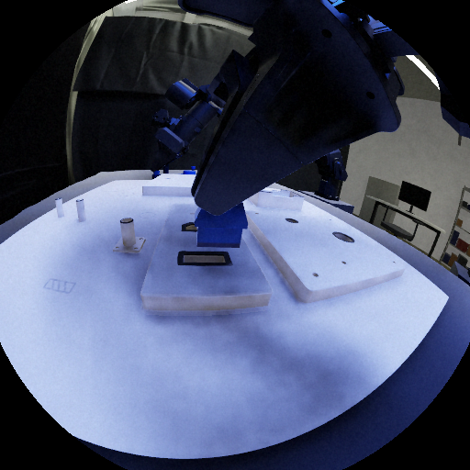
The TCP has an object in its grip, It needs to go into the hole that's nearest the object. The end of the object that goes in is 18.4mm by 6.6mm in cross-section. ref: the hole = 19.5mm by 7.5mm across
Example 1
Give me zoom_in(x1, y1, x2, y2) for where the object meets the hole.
zoom_in(160, 180, 280, 300)
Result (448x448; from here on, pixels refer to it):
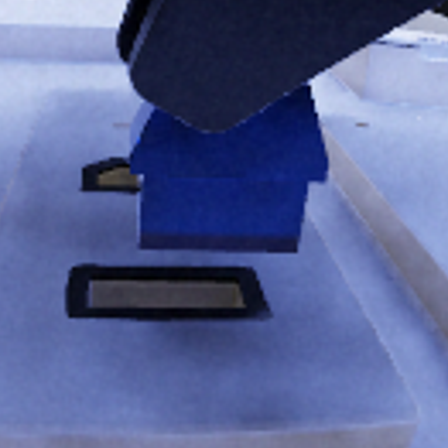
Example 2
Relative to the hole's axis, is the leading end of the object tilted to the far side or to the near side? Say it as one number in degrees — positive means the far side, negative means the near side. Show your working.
If it were straight, the object would be seen about 63° from end-on
It's seen about 63° from end-on
Its rear end leans 63 - 63 = 0°
Final answer: 0
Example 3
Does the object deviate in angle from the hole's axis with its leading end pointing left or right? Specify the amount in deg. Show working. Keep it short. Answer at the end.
Leading end at (215, 238)
10 mm back along its center line: (224, 158)
If it were straight, that would be at (223, 158)
The difference has a component of 1.1 px right
At about 8.97 px/mm, that's 1.1 / 8.97 = 0.1 mm
Its rear end leans asin(0.1 / 10) = 1° that way, so its leading end points left
Final answer: left, 1 deg
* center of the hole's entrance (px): (165, 291)
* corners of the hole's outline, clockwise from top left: (88, 274), (238, 276), (247, 308), (86, 307)
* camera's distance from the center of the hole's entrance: 8.3 cm
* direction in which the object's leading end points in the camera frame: [-0.14, 0.91, 0.40]
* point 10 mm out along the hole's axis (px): (169, 218)
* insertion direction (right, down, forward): [-0.13, 0.90, 0.41]
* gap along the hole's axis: 8.3 mm
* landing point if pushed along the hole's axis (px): (210, 297)
